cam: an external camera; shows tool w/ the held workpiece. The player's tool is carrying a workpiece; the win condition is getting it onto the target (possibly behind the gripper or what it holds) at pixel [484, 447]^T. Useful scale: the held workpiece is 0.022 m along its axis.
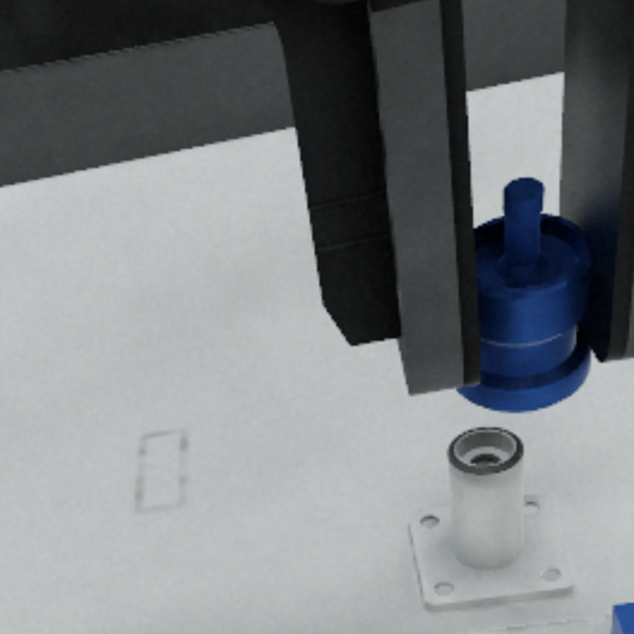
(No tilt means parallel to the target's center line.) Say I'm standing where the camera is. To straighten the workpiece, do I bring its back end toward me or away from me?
Away
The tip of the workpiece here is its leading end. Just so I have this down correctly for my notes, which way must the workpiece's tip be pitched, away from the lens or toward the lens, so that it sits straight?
Toward
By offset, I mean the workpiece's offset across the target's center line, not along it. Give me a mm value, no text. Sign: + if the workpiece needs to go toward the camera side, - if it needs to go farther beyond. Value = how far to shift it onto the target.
-0.9
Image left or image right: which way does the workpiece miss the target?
Image right
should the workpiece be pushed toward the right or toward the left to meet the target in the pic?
toward the left
